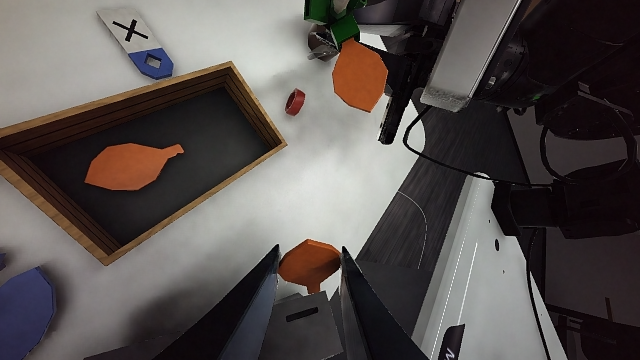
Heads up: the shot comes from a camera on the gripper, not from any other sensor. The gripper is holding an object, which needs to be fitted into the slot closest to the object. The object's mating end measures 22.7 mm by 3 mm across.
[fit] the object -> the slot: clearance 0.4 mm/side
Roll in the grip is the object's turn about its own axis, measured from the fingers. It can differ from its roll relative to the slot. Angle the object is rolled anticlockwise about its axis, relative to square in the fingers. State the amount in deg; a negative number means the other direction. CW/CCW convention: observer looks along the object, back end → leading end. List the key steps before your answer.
Across its leading end, its midline runs from (307,292) to (320,289)
Square in the fingers, that would run from (307,290) to (320,290)
So it's rolled about 12° anticlockwise
Final answer: 12
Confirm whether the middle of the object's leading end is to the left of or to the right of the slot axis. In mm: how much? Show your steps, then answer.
Leading end at (314,290), slot at (302,314)
Gap along the axis ≈ 29.1 mm
Pushed straight in, it lands at (305,304)
Its miss has a component of 2.2 px to the right
Scale that way ≈ 1.38 px/mm
Offset = 2.2 / 1.38 = 1.6 mm
Final answer: 1.6 mm right
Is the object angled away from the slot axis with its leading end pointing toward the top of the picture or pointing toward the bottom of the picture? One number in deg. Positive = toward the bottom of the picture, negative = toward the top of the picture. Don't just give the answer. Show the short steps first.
Leading end at (314,290)
50 mm back along its center line: (308,250)
If it were straight, that would be at (337,253)
The difference has a component of 2.1 px toward the top of the picture
At about 2.06 px/mm, that's 2.1 / 2.06 = 1.0 mm
Its back end leans asin(1.0 / 50) = 1° that way, so its leading end points toward the bottom of the picture
Final answer: 1
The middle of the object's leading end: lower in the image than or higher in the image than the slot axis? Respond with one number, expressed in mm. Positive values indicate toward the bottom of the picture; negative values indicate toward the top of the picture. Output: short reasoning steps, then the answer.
Leading end at (314,290), slot at (302,314)
Gap along the axis ≈ 29.1 mm
Pushed straight in, it lands at (305,304)
Its miss has a component of 9.8 px toward the top of the picture
Scale that way ≈ 1.63 px/mm
Offset = 9.8 / 1.63 = 6.0 mm
Final answer: -6.0
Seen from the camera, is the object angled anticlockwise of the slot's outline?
No
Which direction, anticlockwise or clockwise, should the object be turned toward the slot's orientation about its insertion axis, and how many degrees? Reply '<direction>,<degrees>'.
anticlockwise,7
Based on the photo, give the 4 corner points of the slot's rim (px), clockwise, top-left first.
(285,316), (317,306), (318,312), (286,322)
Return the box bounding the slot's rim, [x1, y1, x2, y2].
[285, 306, 318, 322]
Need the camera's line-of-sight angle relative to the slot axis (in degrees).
16
